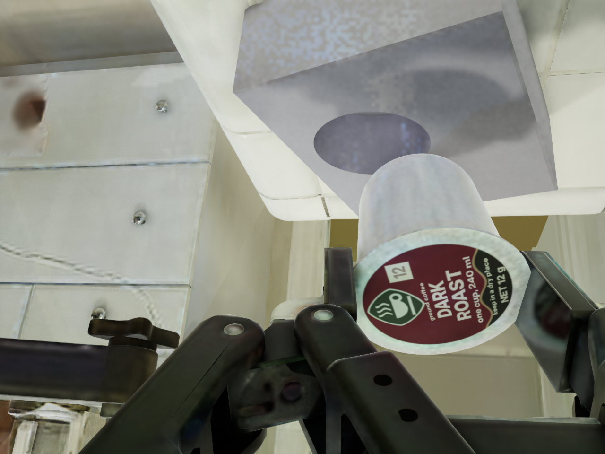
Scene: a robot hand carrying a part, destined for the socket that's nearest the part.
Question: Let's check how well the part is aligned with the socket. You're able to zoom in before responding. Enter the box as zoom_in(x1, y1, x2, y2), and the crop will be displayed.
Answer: zoom_in(220, 30, 580, 390)
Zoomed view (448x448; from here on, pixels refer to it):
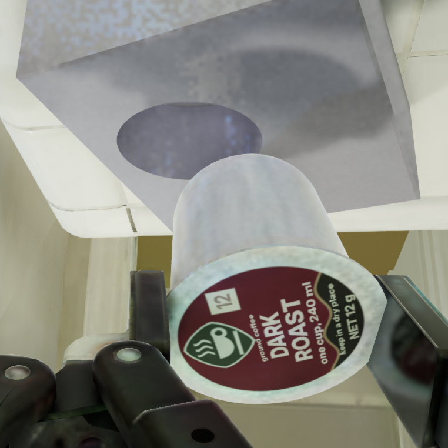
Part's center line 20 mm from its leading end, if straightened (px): (243,275)
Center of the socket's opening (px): (188,144)
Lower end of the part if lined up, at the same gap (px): (186,221)
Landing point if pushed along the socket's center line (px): (243,125)
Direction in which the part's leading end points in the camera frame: [0.02, -0.65, 0.76]
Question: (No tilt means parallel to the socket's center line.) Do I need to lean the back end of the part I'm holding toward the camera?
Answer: No.
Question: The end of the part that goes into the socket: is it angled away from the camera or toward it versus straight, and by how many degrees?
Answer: Away from the camera, 25°
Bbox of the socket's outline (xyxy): [116, 101, 262, 179]
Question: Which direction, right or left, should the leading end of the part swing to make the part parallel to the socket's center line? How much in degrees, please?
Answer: 6° right
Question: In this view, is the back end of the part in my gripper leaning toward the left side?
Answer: No
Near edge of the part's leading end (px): (242,150)
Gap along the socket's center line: 25.6 mm
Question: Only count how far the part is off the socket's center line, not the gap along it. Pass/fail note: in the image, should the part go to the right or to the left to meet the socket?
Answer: To the left
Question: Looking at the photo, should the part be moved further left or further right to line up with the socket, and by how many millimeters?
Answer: Further left, 15.5 mm
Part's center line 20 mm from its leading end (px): (253,255)
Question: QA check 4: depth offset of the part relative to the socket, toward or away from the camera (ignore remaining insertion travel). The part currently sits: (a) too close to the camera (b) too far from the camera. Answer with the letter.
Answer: a
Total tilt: 25°
